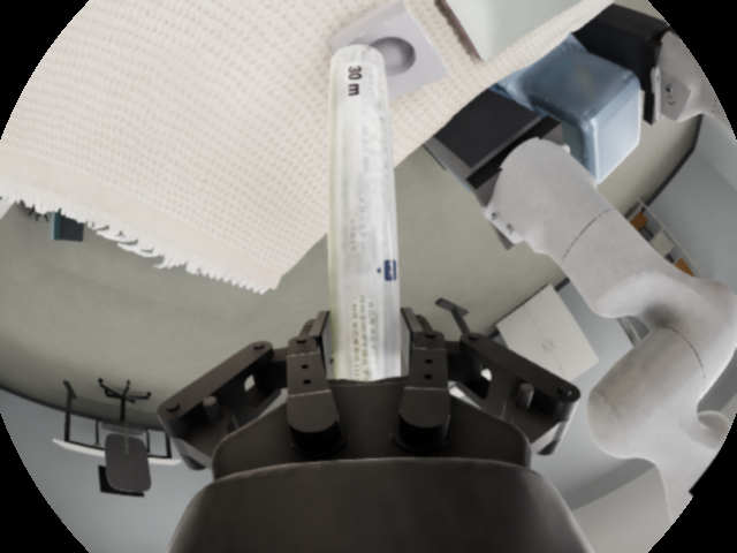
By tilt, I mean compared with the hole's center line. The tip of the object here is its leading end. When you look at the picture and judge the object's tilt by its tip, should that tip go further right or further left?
The tip should go further left.
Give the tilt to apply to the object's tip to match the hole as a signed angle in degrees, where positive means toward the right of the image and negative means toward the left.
-2°
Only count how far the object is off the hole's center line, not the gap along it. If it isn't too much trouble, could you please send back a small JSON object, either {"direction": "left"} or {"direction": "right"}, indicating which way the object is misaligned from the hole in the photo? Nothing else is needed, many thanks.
{"direction": "left"}
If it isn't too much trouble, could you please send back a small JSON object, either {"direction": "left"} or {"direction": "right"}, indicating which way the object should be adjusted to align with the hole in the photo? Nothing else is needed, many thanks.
{"direction": "right"}
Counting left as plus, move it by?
-23.7 mm
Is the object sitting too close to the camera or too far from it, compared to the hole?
Too close
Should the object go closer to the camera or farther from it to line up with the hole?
Farther
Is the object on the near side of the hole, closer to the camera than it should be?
Yes
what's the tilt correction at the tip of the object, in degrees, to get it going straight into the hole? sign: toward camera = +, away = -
-12°
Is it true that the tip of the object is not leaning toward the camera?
No
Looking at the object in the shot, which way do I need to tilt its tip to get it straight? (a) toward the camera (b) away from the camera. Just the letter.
b
